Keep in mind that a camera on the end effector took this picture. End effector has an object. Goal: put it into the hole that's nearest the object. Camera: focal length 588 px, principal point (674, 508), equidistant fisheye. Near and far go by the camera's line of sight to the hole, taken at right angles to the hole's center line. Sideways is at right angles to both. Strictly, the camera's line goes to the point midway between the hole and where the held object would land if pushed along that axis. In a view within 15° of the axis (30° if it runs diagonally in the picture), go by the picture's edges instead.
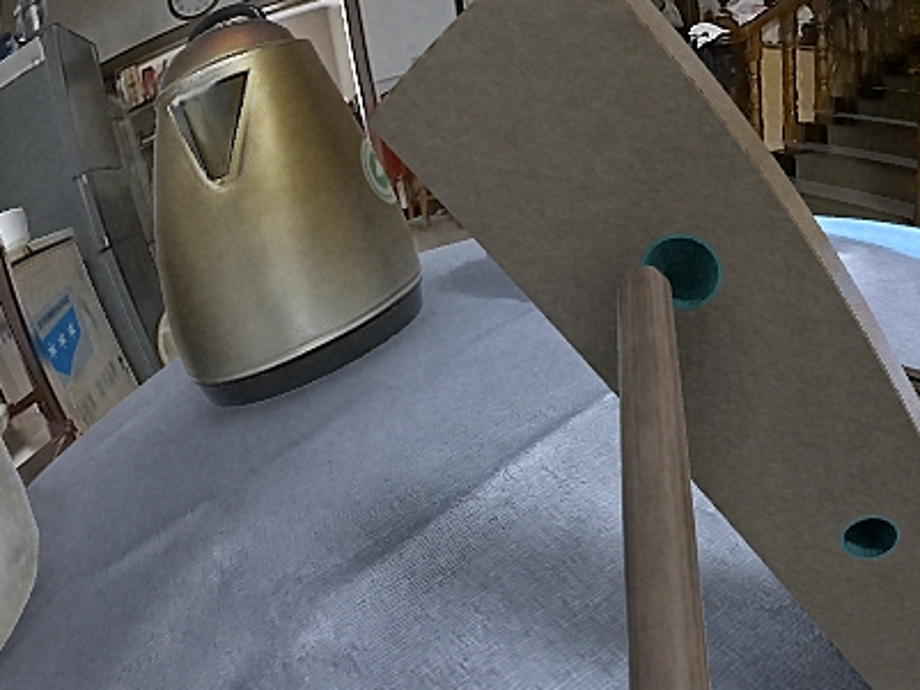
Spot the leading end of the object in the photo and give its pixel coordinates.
(643, 278)

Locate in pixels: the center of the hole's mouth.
(681, 272)

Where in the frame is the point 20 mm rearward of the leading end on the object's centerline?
(655, 472)

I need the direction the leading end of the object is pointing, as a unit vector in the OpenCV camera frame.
[-0.07, -0.90, 0.44]

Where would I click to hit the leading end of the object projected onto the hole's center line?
(676, 285)

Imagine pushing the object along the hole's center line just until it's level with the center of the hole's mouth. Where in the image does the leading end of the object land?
(650, 265)

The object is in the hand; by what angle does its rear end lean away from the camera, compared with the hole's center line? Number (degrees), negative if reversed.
17

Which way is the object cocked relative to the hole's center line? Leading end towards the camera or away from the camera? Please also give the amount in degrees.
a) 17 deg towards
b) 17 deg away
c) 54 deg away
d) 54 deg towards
a

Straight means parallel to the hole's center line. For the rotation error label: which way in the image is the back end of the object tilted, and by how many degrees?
Right, 18°

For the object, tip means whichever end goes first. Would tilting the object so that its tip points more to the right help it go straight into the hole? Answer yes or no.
yes

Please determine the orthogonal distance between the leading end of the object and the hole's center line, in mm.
3
